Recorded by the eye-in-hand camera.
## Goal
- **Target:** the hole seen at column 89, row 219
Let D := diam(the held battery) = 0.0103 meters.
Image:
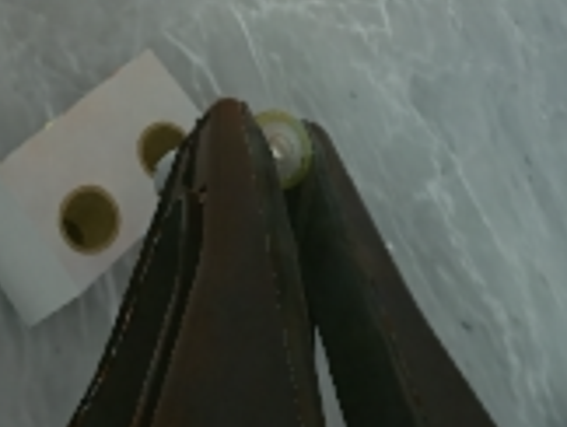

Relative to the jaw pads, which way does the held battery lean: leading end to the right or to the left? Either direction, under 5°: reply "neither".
neither

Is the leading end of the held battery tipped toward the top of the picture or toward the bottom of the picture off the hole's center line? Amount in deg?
Up, 8°

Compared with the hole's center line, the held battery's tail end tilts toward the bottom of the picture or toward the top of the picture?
Down

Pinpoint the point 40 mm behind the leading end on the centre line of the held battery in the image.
(269, 151)

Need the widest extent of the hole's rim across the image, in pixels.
59 px

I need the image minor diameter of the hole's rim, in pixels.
52 px

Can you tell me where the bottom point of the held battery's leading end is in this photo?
(179, 213)

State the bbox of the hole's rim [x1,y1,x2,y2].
[63, 190, 115, 248]

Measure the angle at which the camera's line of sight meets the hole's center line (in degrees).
18°

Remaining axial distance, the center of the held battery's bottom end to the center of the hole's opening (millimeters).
33.1 mm

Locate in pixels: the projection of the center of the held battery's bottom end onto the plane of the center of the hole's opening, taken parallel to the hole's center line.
(128, 223)

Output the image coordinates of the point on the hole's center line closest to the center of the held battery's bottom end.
(136, 176)

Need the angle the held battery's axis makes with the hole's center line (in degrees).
8°

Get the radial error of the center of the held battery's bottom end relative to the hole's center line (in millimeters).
8.1 mm
